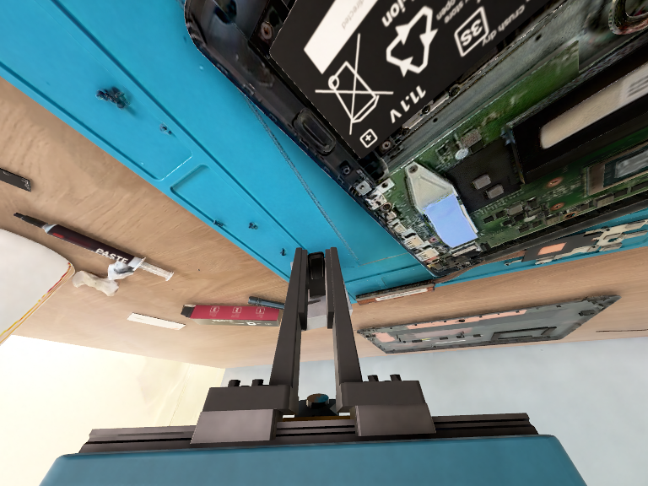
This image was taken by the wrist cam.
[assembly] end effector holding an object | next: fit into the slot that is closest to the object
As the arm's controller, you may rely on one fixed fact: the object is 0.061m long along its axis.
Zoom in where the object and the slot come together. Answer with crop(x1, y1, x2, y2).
crop(270, 240, 370, 340)
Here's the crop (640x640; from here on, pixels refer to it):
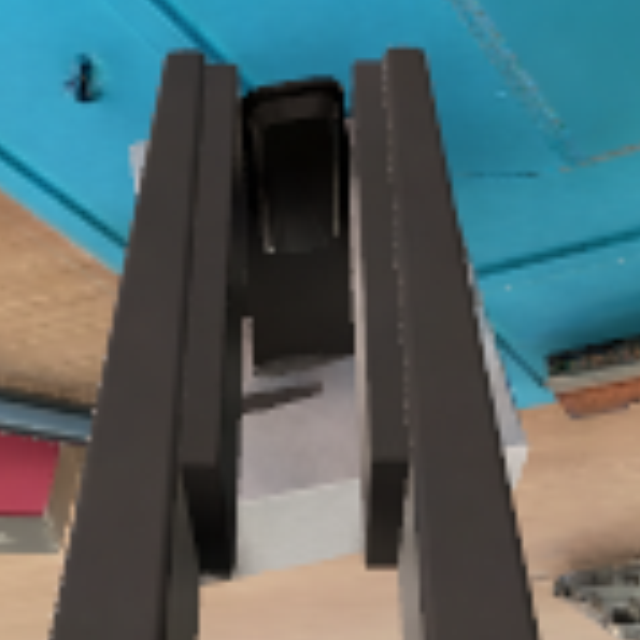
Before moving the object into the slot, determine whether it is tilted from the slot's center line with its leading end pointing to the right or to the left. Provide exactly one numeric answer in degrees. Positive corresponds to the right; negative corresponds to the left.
1.0
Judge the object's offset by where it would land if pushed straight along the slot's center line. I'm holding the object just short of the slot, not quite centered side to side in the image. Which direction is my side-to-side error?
Rightward.
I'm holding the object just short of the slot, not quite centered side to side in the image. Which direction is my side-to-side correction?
Leftward.
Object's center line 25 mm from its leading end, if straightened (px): [307, 277]
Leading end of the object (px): [308, 368]
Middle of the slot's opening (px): [265, 400]
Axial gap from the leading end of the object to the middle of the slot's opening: 1 mm
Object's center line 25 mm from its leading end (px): [303, 275]
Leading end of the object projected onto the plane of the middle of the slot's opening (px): [308, 370]
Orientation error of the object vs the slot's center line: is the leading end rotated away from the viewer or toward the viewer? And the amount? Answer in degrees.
0.7° toward
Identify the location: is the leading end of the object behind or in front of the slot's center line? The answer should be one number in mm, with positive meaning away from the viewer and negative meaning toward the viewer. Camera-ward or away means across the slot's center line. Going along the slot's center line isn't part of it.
4
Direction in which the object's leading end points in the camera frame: [0.00, 0.66, 0.75]
